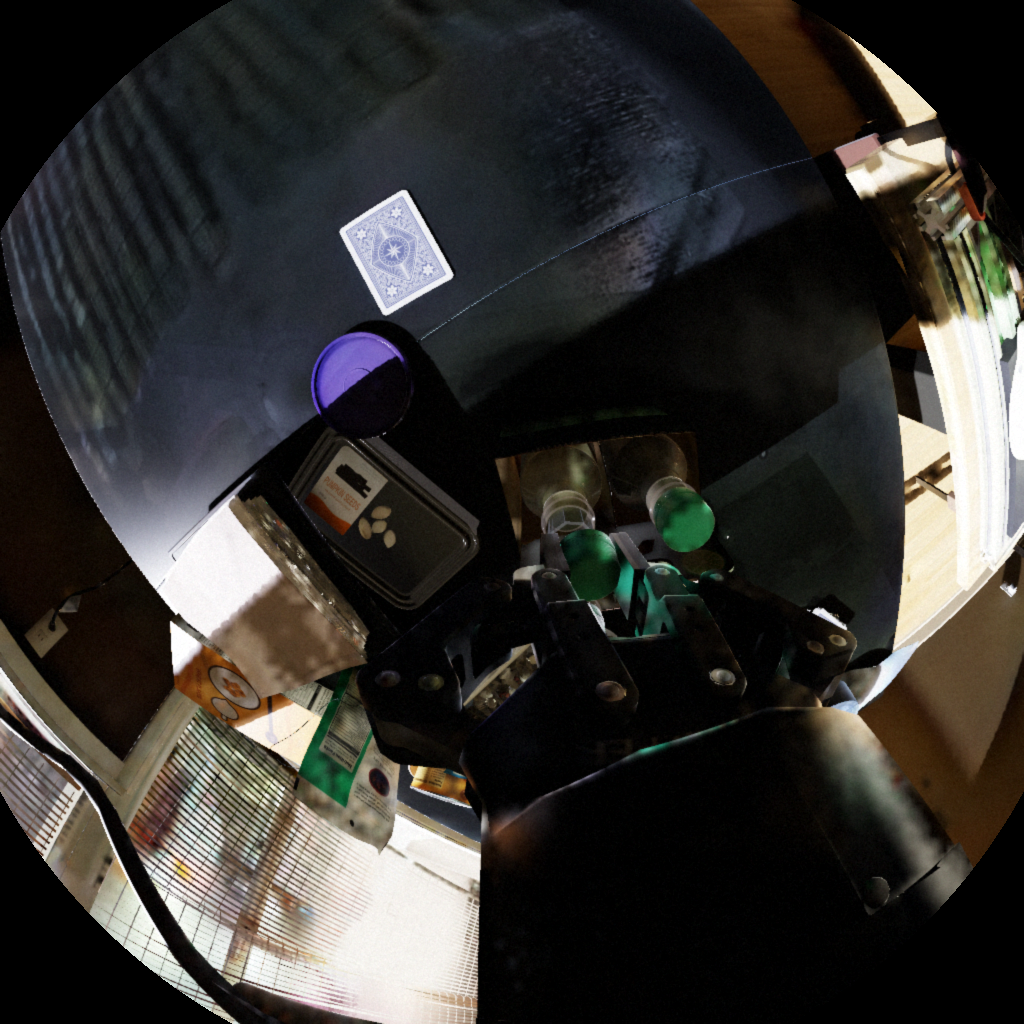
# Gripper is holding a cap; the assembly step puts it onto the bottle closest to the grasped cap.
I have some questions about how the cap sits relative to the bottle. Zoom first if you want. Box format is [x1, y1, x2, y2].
[520, 510, 630, 620]
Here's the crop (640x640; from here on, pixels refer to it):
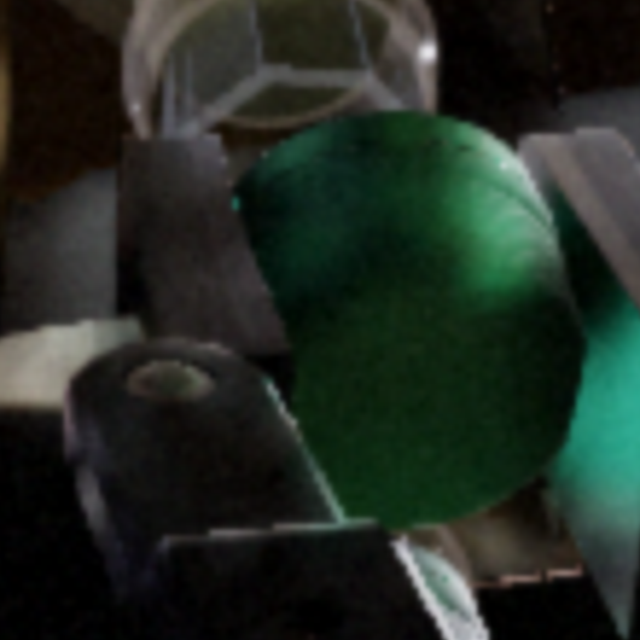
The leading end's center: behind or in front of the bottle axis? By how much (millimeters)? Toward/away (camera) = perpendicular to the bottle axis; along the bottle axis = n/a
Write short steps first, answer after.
Leading end at (374, 246), bottle at (302, 185)
Gap along the axis ≈ 4.7 mm
Pushed straight on, it lands at (367, 213)
Its miss has a component of 40.0 px away from the viewer
Scale that way ≈ 11.52 px/mm
Offset = 40.0 / 11.52 = 3.5 mm
Answer: Behind, 3.5 mm
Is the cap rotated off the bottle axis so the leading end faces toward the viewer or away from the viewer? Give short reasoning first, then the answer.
If it were straight, the cap would be seen about 32° from end-on
It's seen about 41° from end-on
Its rear end leans 41 - 32 = 9° away from the viewer, so its leading end points toward the viewer
Answer: Toward
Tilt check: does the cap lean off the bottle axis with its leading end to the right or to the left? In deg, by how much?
Left, 1 degree
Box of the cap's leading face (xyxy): [204, 108, 540, 371]
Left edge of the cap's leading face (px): (206, 281)
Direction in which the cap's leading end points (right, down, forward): [-0.01, -0.56, 0.83]
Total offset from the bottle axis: 5.6 mm
